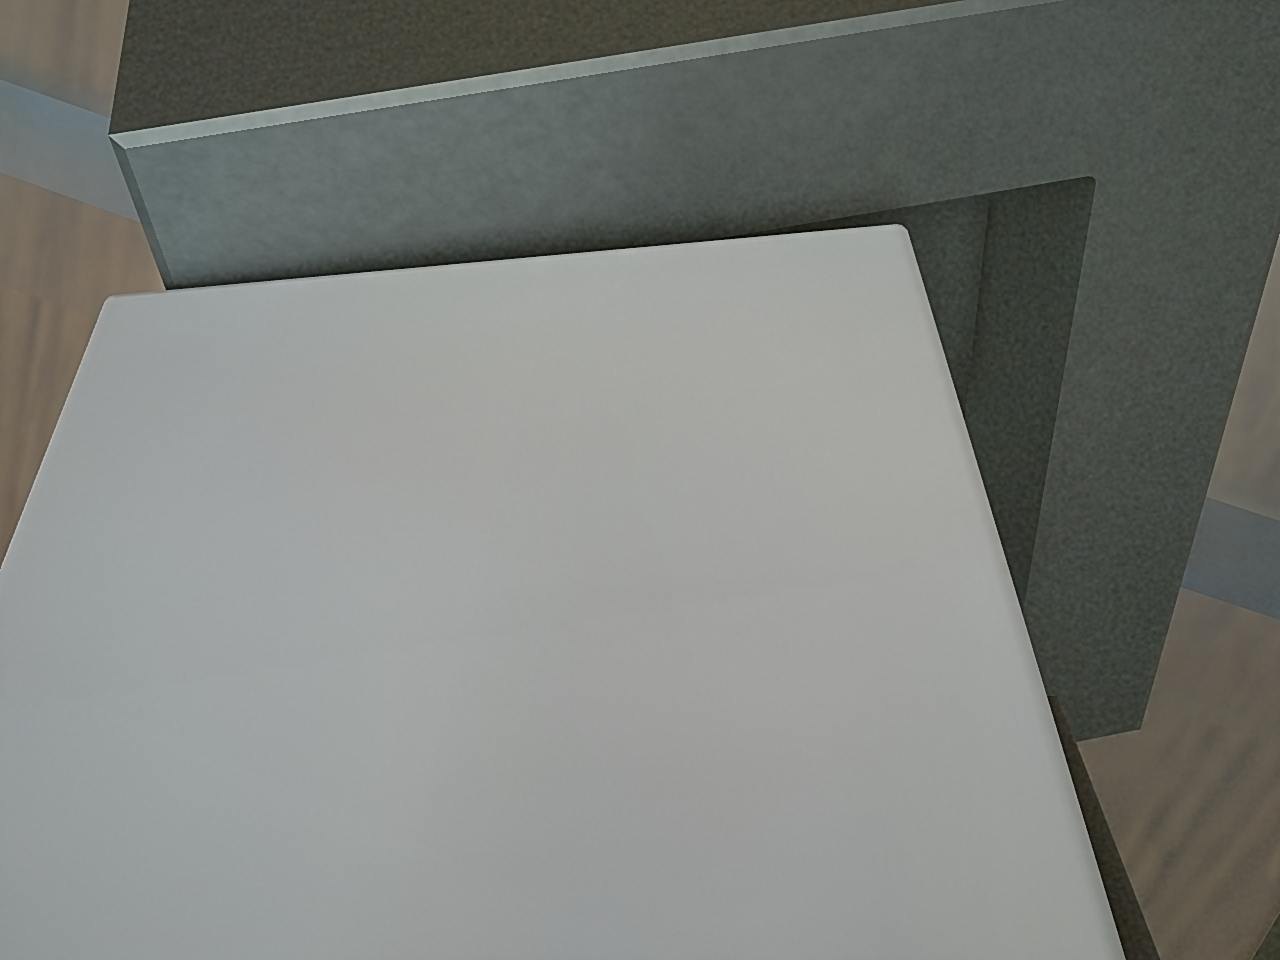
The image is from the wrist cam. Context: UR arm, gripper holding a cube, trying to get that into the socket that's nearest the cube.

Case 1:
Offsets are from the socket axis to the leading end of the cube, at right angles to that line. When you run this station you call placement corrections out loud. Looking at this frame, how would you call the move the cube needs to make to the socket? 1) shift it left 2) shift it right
2
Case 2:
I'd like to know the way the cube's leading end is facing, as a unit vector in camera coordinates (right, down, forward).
[-0.03, -0.69, 0.73]
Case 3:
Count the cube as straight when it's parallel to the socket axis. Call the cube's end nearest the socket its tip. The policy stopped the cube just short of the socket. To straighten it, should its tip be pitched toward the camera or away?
Its tip should be pitched toward the camera.
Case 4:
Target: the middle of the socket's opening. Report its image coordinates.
(743, 503)
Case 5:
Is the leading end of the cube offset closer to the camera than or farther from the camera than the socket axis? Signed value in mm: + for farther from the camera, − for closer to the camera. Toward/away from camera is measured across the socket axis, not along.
-8.1
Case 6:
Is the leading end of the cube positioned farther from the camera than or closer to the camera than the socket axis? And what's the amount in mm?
8.1 mm closer
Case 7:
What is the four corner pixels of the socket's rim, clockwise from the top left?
(355, 299), (1097, 174), (1017, 646), (474, 752)
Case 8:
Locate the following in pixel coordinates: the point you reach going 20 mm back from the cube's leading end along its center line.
(550, 703)
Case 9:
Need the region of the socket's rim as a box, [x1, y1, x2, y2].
[355, 174, 1097, 752]
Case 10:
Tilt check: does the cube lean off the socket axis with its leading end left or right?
right
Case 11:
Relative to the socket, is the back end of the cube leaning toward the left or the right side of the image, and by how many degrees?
Toward the left side, 8 degrees
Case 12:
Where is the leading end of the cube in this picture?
(552, 536)
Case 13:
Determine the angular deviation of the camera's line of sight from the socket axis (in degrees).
46
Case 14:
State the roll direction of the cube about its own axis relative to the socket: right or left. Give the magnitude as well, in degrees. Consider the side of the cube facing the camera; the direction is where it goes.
1° left
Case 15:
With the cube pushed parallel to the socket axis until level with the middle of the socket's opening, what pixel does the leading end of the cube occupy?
(544, 497)
